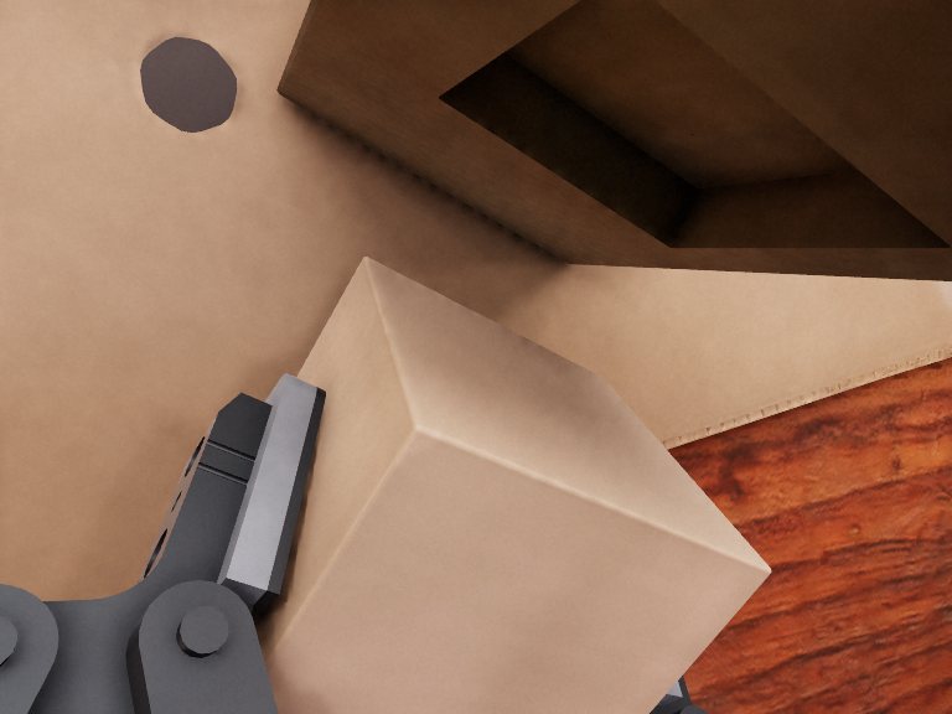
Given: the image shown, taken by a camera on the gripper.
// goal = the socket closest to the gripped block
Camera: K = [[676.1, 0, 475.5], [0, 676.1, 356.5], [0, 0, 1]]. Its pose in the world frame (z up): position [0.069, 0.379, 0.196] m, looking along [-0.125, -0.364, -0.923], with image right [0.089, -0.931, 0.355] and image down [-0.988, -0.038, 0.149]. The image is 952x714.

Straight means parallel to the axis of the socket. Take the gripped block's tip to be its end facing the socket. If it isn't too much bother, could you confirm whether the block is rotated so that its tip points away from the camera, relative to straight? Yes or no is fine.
No
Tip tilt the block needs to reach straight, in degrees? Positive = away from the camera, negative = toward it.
+15°
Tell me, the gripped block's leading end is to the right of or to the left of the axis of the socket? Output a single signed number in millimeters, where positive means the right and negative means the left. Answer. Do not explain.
-0.4
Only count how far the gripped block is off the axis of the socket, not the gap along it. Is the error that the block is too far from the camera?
Yes
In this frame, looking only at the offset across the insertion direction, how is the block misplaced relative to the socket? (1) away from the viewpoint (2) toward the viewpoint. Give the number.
1
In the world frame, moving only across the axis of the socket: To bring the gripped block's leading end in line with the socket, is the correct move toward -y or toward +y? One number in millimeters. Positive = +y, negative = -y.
0.8
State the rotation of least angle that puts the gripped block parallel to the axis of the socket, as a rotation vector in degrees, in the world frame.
[7, 16, 0]
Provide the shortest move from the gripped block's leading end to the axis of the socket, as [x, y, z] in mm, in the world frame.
[0.3, 0.8, 2.5]
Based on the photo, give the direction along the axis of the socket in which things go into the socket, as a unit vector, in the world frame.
[0.93, -0.37, 0.00]
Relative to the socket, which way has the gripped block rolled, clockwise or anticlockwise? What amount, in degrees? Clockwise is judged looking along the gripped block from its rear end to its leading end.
clockwise, 2°
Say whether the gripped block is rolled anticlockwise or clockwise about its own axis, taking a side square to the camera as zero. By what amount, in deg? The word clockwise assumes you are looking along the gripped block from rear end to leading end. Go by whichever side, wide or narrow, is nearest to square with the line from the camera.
clockwise, 32°
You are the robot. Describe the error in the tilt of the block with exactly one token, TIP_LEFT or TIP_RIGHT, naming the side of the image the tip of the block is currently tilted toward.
TIP_RIGHT
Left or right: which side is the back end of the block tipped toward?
Left
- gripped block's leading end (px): [543, 392]
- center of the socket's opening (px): [655, 161]
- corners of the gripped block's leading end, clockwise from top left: [364, 254], [603, 376], [775, 572], [416, 425]
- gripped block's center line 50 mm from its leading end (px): [392, 614]
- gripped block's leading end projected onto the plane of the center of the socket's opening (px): [650, 165]
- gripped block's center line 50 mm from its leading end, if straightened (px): [410, 675]
